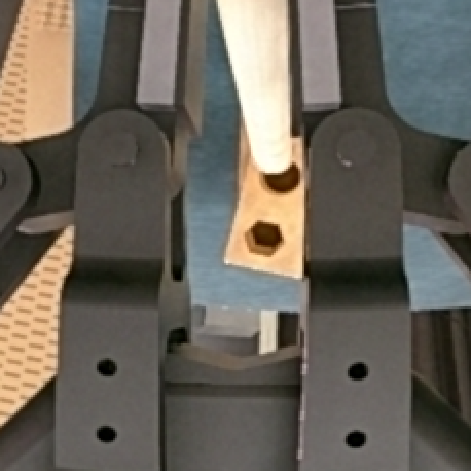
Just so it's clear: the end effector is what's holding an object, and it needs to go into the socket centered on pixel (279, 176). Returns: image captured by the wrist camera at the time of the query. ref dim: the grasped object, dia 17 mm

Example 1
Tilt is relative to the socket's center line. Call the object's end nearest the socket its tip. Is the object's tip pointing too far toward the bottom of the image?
Yes
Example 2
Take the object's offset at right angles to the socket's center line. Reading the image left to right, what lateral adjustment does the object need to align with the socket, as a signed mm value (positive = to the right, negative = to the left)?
+1.7 mm
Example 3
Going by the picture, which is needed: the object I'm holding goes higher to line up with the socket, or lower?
lower
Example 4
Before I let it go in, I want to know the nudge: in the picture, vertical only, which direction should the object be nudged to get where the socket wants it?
Down
